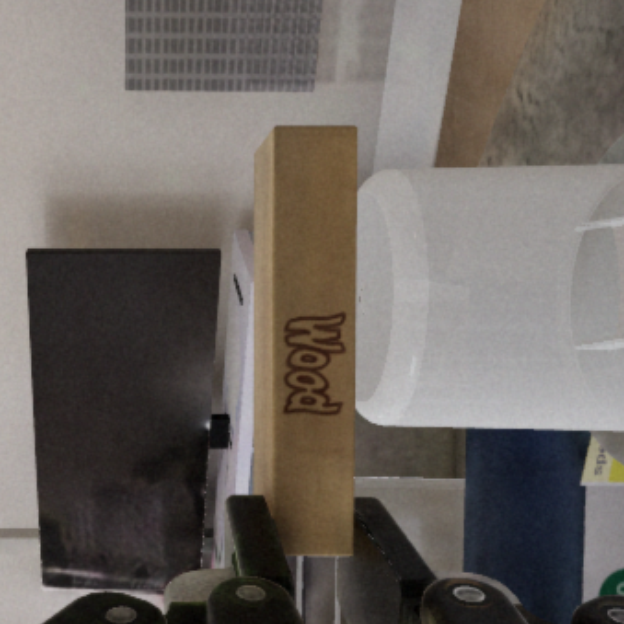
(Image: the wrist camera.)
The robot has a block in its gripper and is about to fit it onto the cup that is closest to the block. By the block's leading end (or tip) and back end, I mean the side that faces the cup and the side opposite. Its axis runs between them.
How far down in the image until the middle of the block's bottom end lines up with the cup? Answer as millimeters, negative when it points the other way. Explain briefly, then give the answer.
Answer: Leading end at (339,341), cup at (361,298)
Gap along the axis ≈ 1.4 mm
Pushed straight on, it lands at (347,341)
Its miss has a component of 43.6 px down in the image
Scale that way ≈ 5.55 px/mm
Offset = 43.6 / 5.55 = 7.9 mm
=> -7.9

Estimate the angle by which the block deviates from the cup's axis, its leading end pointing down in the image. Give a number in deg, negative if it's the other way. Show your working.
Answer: Leading end at (339,341)
10 mm back along its center line: (285,342)
If it were straight, that would be at (286,341)
The difference has a component of 0.4 px down in the image
At about 5.38 px/mm, that's 0.4 / 5.38 = 0.1 mm
Its back end leans asin(0.1 / 10) = 1° that way, so its leading end points up in the image
=> -1

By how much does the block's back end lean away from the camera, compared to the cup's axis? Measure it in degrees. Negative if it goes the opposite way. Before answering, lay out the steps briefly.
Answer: Leading end at (339,341)
10 mm back along its center line: (285,342)
If it were straight, that would be at (286,341)
The difference has a component of 0.1 px away from the camera
At about 1.02 px/mm, that's 0.1 / 1.02 = 0.1 mm
Its back end leans asin(0.1 / 10) = 1° that way, so its leading end points toward the camera
=> 1

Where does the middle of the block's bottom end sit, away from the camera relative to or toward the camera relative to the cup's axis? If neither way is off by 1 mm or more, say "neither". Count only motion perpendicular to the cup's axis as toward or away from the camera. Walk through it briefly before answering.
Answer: Leading end at (339,341), cup at (361,298)
Gap along the axis ≈ 1.4 mm
Pushed straight on, it lands at (347,341)
Its miss has a component of 13.5 px away from the camera
Scale that way ≈ 1.47 px/mm
Offset = 13.5 / 1.47 = 9.2 mm
=> Away

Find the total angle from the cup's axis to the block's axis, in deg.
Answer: 1
